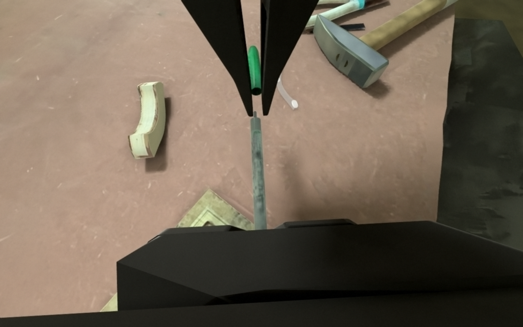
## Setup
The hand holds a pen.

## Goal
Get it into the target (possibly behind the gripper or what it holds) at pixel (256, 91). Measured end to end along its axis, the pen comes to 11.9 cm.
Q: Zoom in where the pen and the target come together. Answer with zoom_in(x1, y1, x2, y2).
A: zoom_in(180, 60, 280, 160)
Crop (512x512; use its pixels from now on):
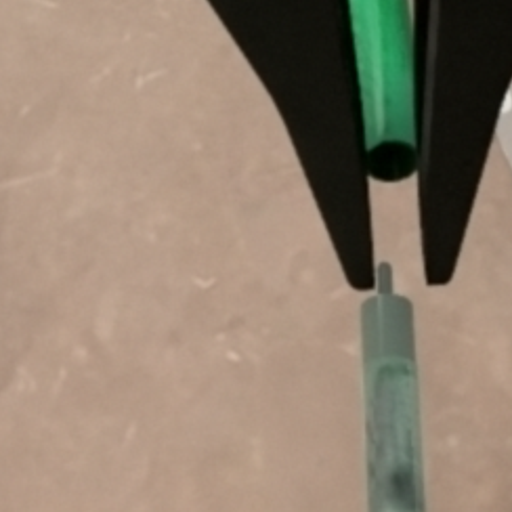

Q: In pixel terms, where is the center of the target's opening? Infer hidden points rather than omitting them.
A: [391, 161]

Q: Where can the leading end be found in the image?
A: [384, 262]

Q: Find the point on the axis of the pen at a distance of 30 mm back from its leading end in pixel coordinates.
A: [394, 463]

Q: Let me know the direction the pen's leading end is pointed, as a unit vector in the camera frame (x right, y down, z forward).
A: [-0.05, -0.95, 0.32]

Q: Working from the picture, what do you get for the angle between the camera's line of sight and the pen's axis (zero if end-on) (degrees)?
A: 56.4 deg

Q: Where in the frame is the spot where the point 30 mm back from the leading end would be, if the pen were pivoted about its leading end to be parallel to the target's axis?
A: [398, 457]

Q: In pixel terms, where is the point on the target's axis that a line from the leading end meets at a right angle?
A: [399, 265]

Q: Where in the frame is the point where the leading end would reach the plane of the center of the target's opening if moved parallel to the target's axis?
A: [376, 158]

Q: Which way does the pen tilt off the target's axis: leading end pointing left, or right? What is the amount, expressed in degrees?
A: right, 1.3 deg

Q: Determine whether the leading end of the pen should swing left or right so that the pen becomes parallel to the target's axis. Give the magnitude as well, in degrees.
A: left, 1.3 deg

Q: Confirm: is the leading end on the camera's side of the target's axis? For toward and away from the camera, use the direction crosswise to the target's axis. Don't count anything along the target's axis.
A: yes

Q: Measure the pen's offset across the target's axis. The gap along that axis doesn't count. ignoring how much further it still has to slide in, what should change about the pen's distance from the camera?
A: make it farther

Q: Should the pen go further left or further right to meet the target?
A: right

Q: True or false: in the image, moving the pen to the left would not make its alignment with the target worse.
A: False

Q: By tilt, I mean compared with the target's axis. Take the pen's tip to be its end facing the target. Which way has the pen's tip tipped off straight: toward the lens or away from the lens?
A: Toward the lens, by 3.8°.

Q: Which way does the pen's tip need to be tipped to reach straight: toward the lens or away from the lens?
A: Away from the lens, by 3.8°.

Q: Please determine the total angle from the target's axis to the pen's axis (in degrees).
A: 4.0 deg
